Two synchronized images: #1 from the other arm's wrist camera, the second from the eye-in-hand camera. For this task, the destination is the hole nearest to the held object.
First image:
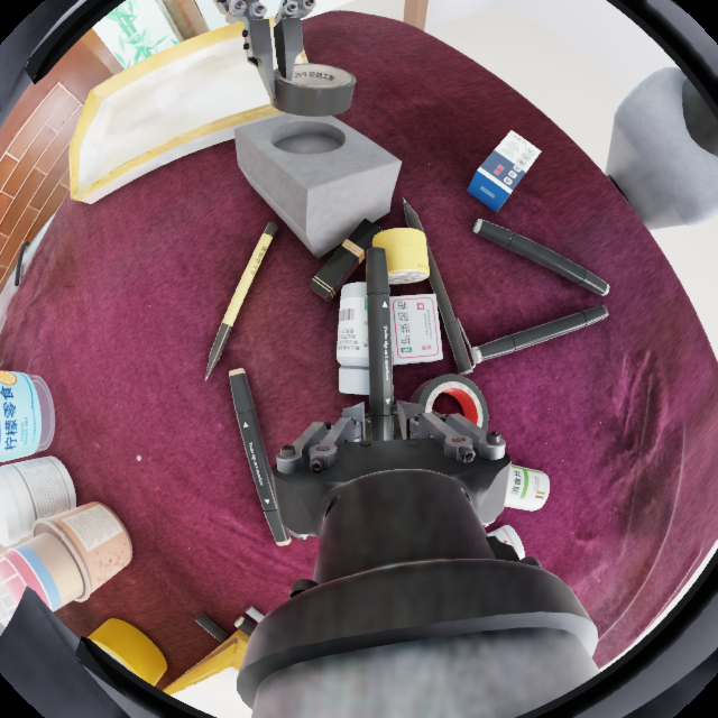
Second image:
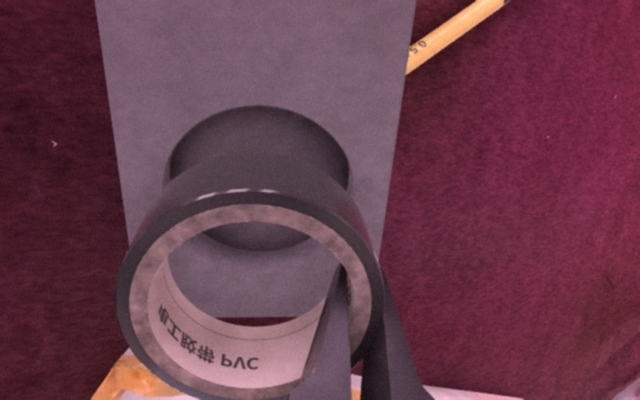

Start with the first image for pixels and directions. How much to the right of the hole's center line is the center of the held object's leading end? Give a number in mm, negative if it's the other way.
-0.1
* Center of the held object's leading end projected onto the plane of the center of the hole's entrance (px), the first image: (307, 135)
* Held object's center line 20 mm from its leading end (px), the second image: (253, 307)
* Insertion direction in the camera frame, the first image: [-0.15, 0.40, 0.90]
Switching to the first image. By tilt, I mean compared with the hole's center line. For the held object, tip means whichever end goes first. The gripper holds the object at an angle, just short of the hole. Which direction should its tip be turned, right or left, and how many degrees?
Right, 2 degrees
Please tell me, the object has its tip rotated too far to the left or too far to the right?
Too far to the left.
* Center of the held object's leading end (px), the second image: (256, 257)
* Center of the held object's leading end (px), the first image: (310, 100)
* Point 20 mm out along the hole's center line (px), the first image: (309, 113)
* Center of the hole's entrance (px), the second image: (260, 197)
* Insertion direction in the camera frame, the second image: [-0.08, -0.48, 0.87]
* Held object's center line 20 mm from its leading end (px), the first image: (313, 76)
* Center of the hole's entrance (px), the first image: (307, 136)
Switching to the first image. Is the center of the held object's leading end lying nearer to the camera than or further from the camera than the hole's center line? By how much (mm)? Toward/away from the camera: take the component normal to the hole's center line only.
Further, 0.8 mm
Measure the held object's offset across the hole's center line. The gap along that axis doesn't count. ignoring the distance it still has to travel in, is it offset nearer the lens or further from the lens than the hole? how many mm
further from the lens, 0.8 mm
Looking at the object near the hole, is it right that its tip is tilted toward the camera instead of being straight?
No
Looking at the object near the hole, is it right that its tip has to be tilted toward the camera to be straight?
Yes
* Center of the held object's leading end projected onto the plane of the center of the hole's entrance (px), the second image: (259, 199)
